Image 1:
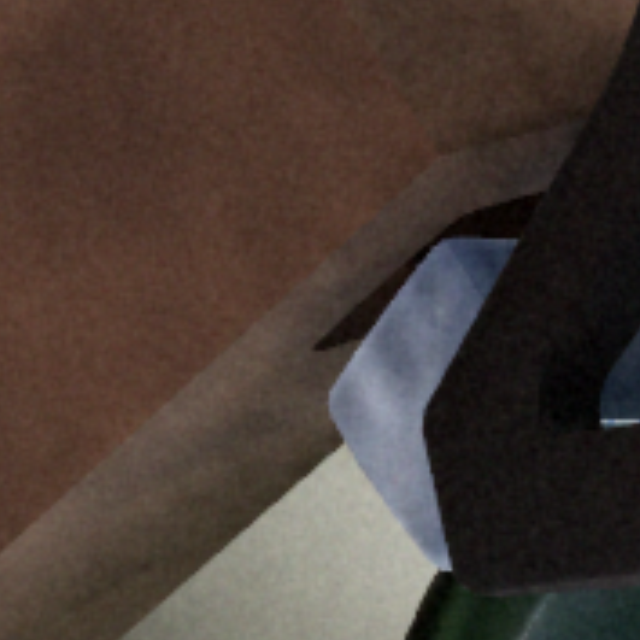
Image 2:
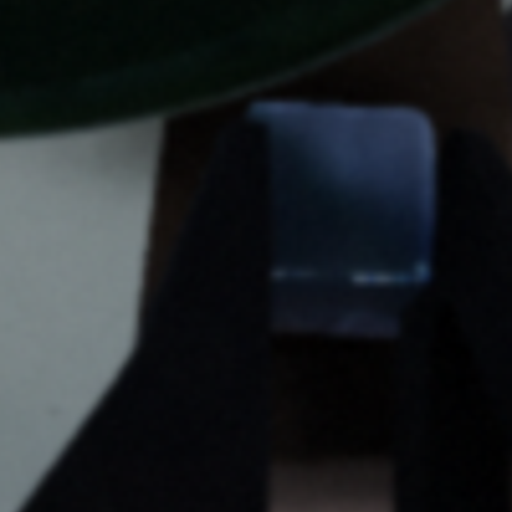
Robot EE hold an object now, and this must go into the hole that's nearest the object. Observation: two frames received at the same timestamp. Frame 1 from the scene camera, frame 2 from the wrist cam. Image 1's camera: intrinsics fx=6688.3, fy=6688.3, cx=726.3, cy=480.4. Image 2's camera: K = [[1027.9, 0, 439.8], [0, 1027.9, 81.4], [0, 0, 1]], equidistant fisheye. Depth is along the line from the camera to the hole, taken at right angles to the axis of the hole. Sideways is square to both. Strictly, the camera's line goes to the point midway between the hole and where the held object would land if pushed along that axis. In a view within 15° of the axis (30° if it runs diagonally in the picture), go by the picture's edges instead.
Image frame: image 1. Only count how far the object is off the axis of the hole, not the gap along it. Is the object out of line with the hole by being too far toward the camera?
Yes
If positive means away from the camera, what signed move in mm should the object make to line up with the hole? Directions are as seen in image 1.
+3 mm
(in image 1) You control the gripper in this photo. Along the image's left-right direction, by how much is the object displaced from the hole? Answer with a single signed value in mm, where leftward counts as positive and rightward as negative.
+2 mm
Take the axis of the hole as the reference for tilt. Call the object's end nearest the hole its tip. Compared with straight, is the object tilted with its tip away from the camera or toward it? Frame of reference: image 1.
It's tilted with its tip away from the camera.
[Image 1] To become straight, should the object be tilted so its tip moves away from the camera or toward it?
It should be tilted so its tip moves toward the camera.
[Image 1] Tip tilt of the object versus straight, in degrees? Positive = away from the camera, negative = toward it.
+16°
